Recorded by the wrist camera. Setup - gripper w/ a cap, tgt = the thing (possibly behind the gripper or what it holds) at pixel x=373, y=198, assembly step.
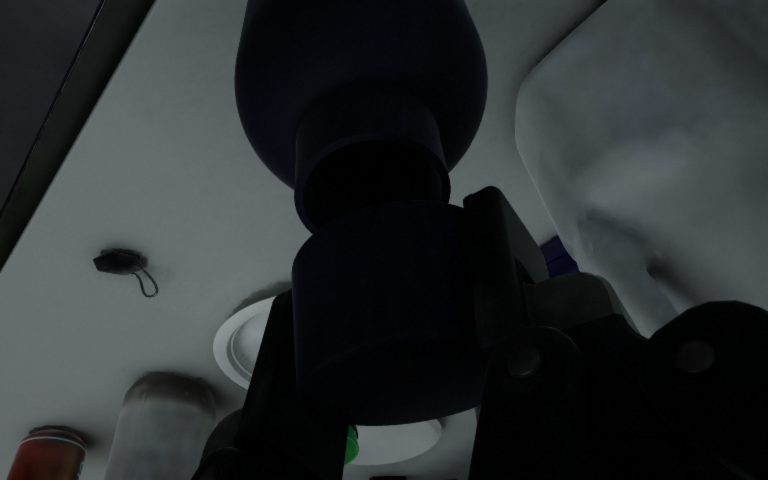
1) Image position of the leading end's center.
[395, 265]

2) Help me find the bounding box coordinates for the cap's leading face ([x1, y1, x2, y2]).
[291, 197, 497, 315]

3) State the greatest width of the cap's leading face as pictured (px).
209 px

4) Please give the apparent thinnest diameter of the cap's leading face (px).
114 px

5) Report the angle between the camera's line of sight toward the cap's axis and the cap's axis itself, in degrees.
57°

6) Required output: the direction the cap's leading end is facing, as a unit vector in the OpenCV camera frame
[-0.13, -0.80, 0.58]

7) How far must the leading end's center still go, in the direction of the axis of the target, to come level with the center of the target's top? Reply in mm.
21.9 mm

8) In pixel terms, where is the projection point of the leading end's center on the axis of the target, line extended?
[380, 268]

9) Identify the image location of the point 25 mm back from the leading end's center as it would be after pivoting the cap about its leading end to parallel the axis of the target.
[408, 370]

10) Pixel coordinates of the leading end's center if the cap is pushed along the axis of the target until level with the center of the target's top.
[386, 195]

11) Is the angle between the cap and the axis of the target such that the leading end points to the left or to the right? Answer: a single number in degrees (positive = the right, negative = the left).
-2

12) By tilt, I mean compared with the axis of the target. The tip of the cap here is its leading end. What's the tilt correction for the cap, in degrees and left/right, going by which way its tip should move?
2° right

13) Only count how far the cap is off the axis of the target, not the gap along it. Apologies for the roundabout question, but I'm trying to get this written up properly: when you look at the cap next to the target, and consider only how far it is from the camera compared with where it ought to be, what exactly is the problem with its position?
It's too close to the camera

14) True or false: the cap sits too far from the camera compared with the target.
False

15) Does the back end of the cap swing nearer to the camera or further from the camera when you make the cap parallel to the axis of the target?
nearer

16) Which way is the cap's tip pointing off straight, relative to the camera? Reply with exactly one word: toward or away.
toward
